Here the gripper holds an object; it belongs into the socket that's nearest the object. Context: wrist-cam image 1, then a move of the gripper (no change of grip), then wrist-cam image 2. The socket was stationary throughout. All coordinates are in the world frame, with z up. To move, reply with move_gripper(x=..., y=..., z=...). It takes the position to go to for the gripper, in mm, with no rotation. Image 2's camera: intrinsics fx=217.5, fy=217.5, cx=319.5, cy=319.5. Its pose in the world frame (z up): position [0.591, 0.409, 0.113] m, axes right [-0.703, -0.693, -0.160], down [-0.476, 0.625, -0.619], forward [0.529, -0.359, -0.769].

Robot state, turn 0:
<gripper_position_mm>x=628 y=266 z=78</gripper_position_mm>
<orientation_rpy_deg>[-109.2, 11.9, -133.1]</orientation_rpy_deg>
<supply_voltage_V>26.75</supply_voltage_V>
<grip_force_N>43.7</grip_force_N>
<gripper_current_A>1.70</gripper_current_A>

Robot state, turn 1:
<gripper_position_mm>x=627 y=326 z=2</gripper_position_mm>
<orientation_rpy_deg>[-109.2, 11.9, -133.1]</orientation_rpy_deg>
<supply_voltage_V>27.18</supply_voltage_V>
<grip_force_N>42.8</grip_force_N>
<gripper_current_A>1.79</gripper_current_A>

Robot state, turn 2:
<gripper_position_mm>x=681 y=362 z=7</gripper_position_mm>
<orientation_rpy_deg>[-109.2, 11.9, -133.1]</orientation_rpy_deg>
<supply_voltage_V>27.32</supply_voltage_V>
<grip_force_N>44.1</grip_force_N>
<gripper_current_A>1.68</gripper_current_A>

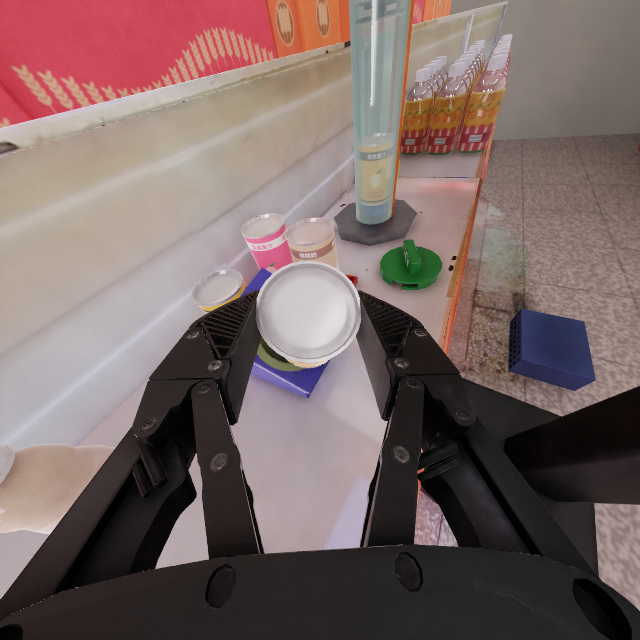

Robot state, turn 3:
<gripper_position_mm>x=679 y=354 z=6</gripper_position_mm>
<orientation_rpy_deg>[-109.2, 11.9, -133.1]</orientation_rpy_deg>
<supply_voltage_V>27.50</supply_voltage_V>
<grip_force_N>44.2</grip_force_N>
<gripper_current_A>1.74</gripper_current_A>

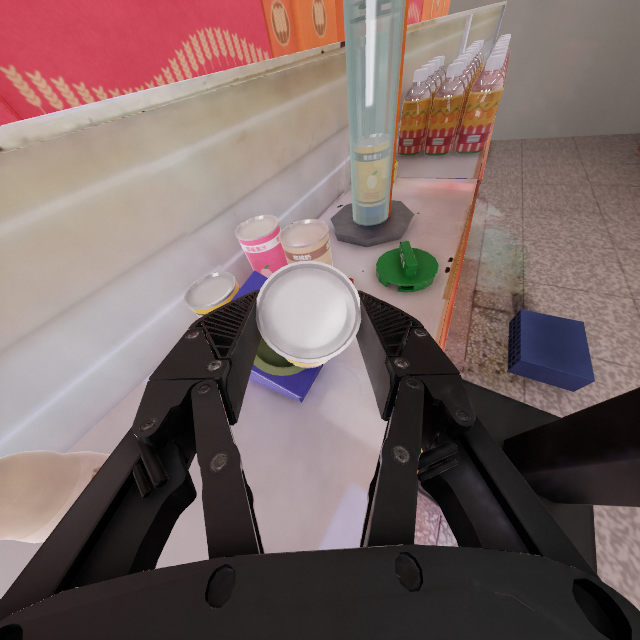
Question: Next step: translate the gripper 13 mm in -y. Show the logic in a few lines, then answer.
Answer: Now at x=679 y=354 z=6
Move by x=0 y=-13 z=0
x: 679 + 0 = 679
y: 354 - 13 = 341
z: 6 + 0 = 6
Answer: move_gripper(x=679, y=341, z=6)

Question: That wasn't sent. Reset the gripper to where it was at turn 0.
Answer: move_gripper(x=628, y=266, z=78)

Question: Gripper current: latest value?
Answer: 1.74 A
